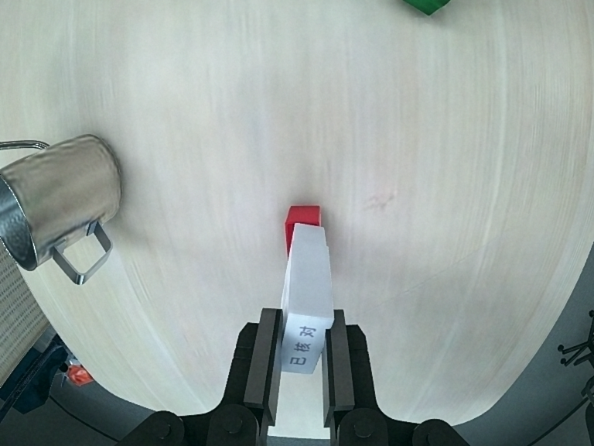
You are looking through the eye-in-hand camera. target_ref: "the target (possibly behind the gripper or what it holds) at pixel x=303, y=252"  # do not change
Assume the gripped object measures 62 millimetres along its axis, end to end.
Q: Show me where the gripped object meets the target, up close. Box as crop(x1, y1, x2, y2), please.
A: crop(210, 200, 420, 410)
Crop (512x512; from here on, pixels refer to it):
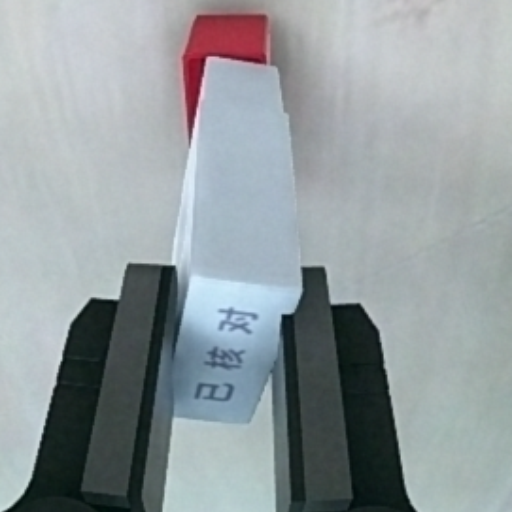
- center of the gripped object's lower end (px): x=228, y=131
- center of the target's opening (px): x=227, y=129
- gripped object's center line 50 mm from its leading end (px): x=224, y=302
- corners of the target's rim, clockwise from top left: x=186, y=56, x=262, y=56, x=264, y=193, x=196, y=192
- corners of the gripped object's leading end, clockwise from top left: x=207, y=55, x=278, y=67, x=246, y=197, x=182, y=187
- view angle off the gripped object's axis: 32°
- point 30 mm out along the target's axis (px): x=214, y=217
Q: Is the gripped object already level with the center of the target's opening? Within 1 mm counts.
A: yes
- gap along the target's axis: 0.1 cm
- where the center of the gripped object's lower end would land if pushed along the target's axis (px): x=228, y=129
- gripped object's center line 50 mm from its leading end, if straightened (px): x=203, y=301
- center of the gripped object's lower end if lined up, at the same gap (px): x=227, y=131
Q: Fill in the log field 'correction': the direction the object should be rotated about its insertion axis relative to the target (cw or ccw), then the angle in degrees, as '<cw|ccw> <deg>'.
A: ccw 12
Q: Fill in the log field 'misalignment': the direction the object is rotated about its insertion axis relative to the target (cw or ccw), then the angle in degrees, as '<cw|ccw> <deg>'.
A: cw 12
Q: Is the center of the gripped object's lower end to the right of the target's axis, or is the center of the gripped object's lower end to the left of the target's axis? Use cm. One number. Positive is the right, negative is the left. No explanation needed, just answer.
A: 0.0
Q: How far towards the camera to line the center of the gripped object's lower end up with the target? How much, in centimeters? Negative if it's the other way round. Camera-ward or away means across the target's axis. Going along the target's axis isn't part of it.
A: 0.0
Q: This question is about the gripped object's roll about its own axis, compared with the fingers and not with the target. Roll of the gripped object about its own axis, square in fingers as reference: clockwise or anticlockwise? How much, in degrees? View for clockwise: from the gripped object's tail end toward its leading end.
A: clockwise, 10°
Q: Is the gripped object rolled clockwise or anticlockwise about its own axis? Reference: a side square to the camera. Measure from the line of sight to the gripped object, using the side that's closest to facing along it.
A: clockwise
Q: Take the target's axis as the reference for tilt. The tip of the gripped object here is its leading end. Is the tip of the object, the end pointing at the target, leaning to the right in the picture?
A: No
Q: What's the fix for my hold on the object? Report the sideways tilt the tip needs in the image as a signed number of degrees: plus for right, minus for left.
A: 4°
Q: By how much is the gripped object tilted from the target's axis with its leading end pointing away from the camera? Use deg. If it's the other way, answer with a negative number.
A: 1
